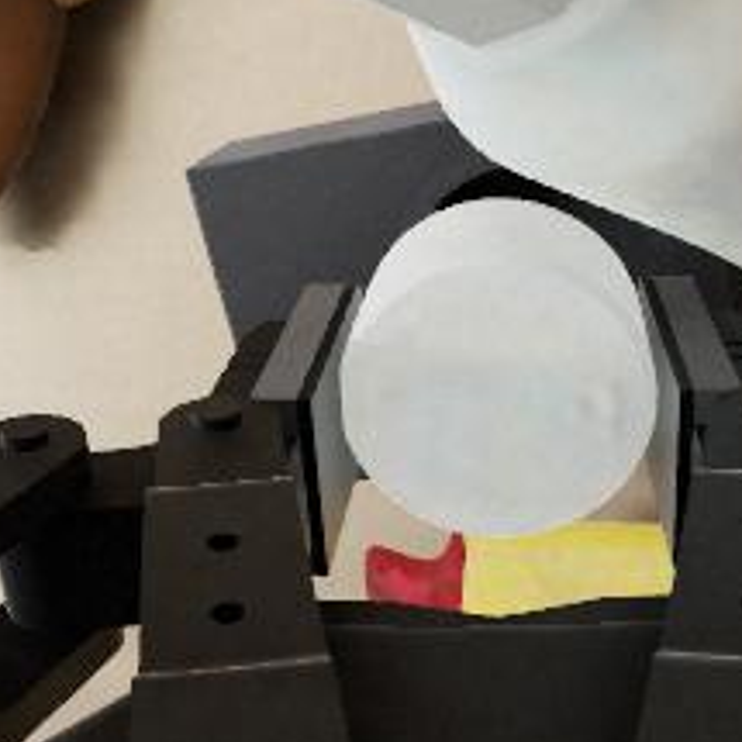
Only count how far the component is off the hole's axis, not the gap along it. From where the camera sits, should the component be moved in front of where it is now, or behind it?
behind
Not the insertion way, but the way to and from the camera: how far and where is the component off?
1.7 mm too close to the camera
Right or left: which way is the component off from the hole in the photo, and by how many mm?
Left, 2.0 mm
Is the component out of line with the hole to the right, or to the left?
left
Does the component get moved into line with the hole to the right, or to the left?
right
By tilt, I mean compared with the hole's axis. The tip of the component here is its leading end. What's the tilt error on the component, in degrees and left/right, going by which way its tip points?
6° left
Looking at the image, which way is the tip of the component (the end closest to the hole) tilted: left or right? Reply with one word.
left
